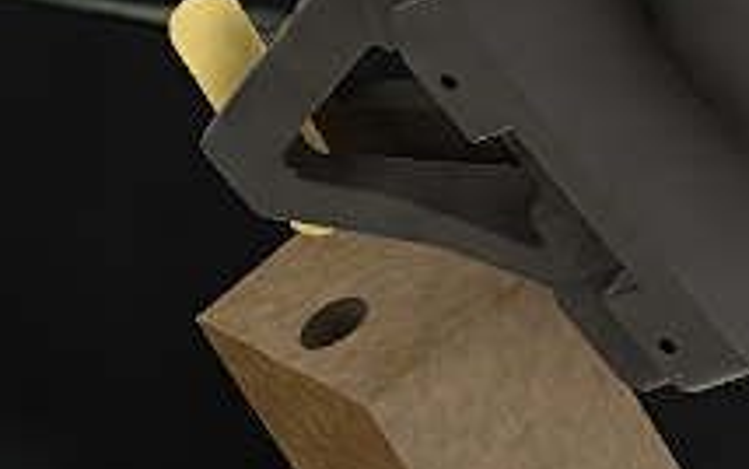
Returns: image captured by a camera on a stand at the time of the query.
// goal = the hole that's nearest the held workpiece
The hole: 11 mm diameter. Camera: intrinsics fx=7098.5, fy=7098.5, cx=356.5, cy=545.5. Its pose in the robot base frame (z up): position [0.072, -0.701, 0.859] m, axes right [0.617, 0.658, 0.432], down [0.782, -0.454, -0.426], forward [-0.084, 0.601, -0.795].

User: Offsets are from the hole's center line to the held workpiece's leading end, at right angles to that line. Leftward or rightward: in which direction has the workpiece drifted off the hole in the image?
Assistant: Rightward
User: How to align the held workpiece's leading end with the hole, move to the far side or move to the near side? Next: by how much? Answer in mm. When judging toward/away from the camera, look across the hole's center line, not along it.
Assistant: 2.4 mm to the far side
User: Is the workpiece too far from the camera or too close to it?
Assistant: Too close to the camera, by 2.4 mm.
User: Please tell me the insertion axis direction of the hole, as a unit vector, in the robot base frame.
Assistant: [0.82, 0.28, -0.50]
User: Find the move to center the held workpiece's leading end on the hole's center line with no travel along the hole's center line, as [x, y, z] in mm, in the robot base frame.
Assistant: [-2.1, -4.4, -5.9]
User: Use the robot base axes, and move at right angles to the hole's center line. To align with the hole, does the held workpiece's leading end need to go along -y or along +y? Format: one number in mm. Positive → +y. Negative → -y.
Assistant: -4.4
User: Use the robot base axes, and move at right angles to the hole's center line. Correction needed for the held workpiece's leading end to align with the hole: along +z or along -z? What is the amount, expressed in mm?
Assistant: 5.9 mm -z
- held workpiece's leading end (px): (331,222)
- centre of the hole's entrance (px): (333,322)
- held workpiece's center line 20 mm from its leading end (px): (261,112)
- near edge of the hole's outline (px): (343,339)
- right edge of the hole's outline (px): (367,301)
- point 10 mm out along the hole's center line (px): (298,269)
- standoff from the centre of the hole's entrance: 14.6 mm
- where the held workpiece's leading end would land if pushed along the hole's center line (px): (382,301)
